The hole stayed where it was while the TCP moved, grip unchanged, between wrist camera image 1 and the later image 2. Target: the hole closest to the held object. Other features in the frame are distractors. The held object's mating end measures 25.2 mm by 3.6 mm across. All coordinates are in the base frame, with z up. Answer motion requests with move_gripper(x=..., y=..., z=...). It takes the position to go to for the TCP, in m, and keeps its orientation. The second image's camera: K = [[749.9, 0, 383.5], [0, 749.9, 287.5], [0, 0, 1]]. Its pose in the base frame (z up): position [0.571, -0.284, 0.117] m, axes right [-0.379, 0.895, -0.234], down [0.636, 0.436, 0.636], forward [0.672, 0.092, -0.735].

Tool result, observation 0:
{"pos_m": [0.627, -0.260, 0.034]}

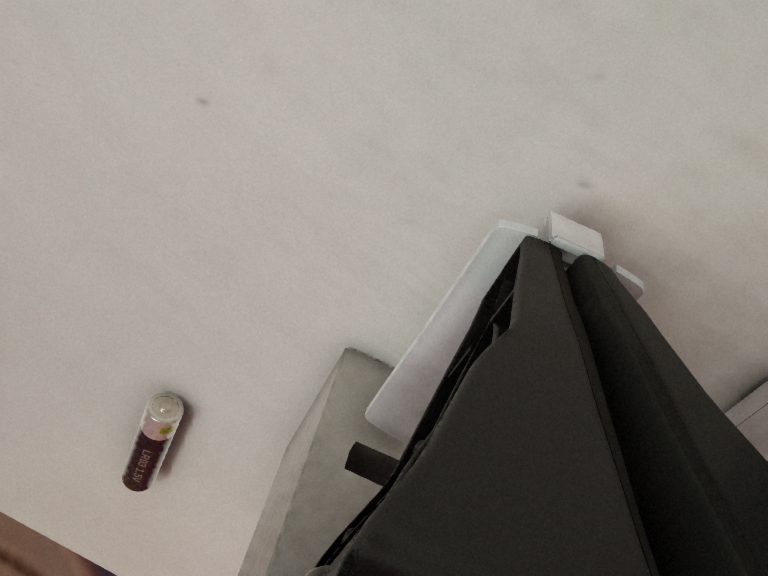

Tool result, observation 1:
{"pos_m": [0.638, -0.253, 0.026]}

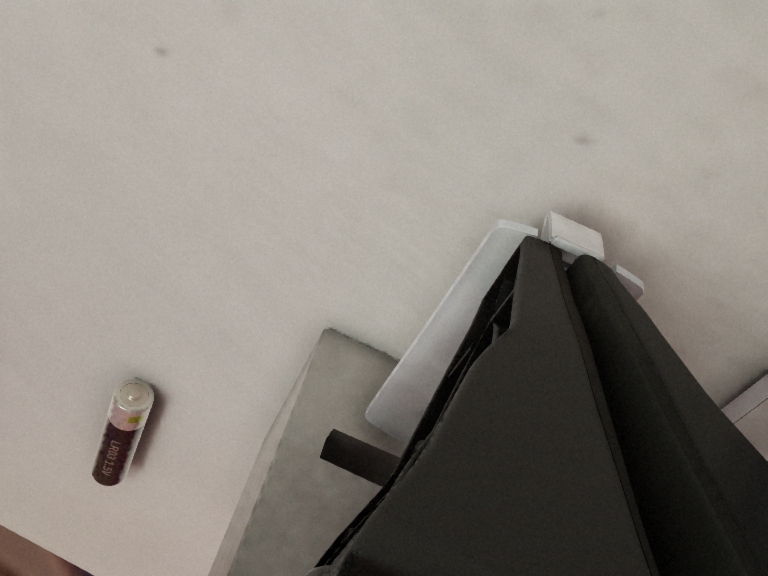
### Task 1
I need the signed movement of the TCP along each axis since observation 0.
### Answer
[0.011, 0.007, -0.008]
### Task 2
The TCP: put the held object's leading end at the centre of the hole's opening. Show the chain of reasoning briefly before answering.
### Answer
Now at [0.638, -0.253, 0.026]
Move by [0.002, -0.003, 0.008]
x: 0.638 + 0.002 = 0.640
y: -0.253 - 0.003 = -0.256
z: 0.026 + 0.008 = 0.034
So: move_gripper(x=0.640, y=-0.256, z=0.034)
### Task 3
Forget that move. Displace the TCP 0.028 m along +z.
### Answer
move_gripper(x=0.638, y=-0.253, z=0.054)
